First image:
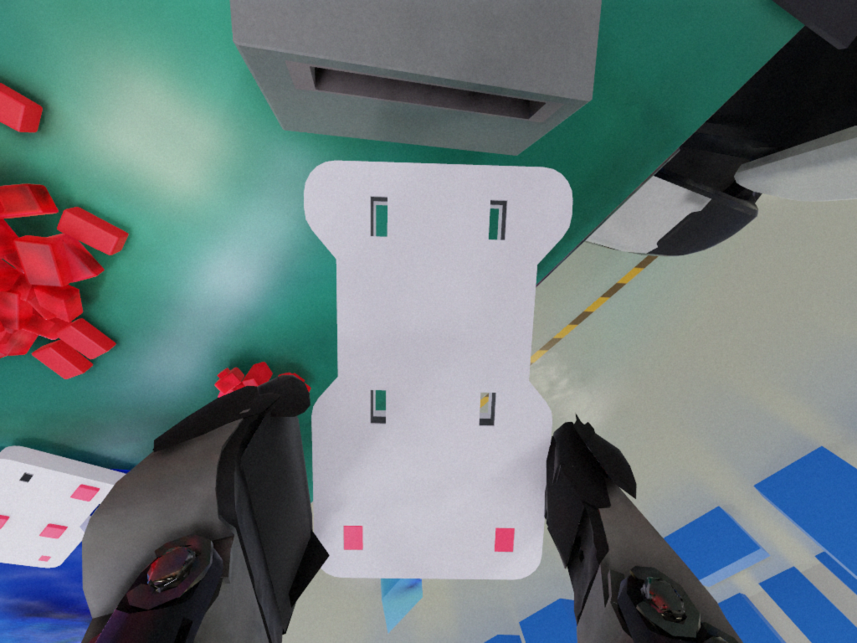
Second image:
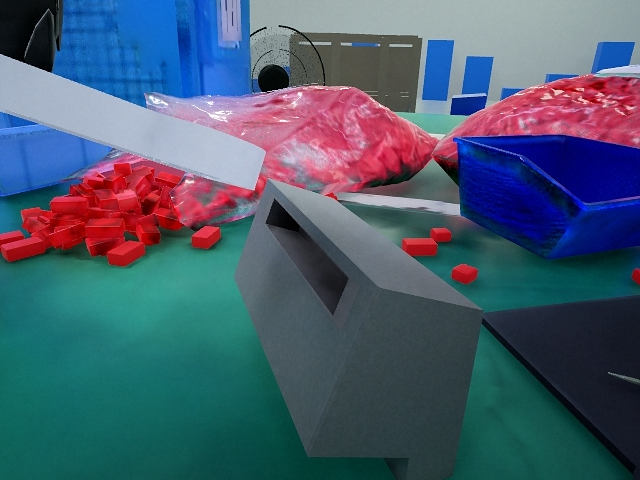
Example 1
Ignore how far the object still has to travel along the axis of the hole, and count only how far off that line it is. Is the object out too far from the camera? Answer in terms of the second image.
No
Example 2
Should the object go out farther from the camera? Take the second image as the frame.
Yes
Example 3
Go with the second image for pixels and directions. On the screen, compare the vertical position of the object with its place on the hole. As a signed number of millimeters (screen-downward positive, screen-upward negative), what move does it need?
+17.5 mm
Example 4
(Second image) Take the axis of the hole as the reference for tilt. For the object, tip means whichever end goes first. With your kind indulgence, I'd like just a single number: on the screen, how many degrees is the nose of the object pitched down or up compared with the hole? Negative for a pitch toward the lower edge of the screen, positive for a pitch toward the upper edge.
-2°
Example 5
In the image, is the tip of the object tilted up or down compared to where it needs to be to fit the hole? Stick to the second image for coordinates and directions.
down
